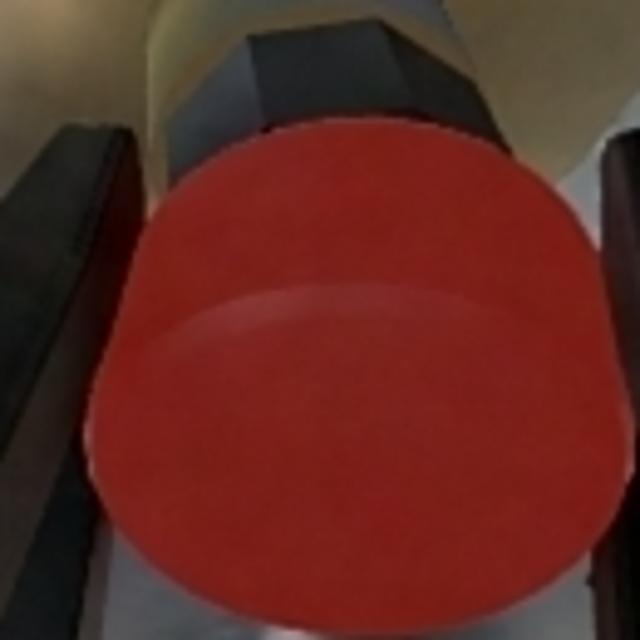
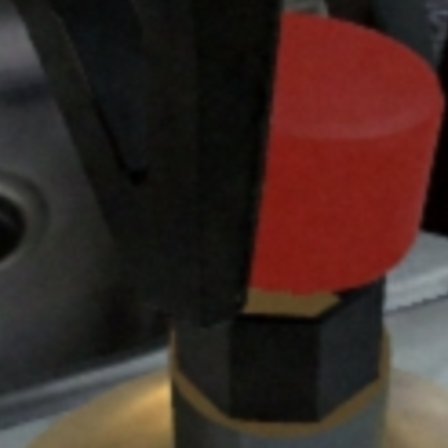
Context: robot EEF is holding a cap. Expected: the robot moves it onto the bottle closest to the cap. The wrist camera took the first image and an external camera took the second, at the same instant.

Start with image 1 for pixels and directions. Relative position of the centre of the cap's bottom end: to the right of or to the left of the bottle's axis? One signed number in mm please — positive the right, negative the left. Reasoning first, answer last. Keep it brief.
Leading end at (366, 295), bottle at (357, 261)
Gap along the axis ≈ 4.6 mm
Pushed straight on, it lands at (356, 261)
Its miss has a component of 1.1 px to the left
Scale that way ≈ 14.2 px/mm
Offset = 1.1 / 14.2 = 0.1 mm
=> -0.1

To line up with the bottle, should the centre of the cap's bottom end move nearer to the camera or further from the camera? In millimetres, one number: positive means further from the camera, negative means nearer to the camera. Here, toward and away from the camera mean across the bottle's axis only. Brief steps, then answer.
Image 1: leading end at (366, 295), bottle at (357, 261)
Image 2: leading end at (281, 217), bottle at (280, 246)
Let g be the gap along the axis, d the offset away from image 1's camera, and s the offset to the right in image 1
s ≈ -0.1 mm
In image 1 it looks 2.5 mm out along the axis: 0.56 g + 0.83 d = 2.5
In image 2 it looks 0.1 mm across the axis (right is positive): -0.75 d - 0.66 s = 0.1
Solving: g = 4.5 mm, d = 0.0 mm
=> 0.0

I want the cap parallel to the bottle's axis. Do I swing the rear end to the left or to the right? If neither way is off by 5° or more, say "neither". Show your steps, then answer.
Leading end at (366, 295)
20 mm back along its center line: (357, 485)
If it were straight, that would be at (421, 473)
The difference has a component of 64.8 px to the left
At about 17.61 px/mm, that's 64.8 / 17.61 = 3.7 mm
Its rear end leans asin(3.7 / 20) = 11° that way, so its leading end points to the right
=> Right
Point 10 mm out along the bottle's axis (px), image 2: (281, 181)
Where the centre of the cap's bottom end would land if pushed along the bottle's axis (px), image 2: (281, 246)
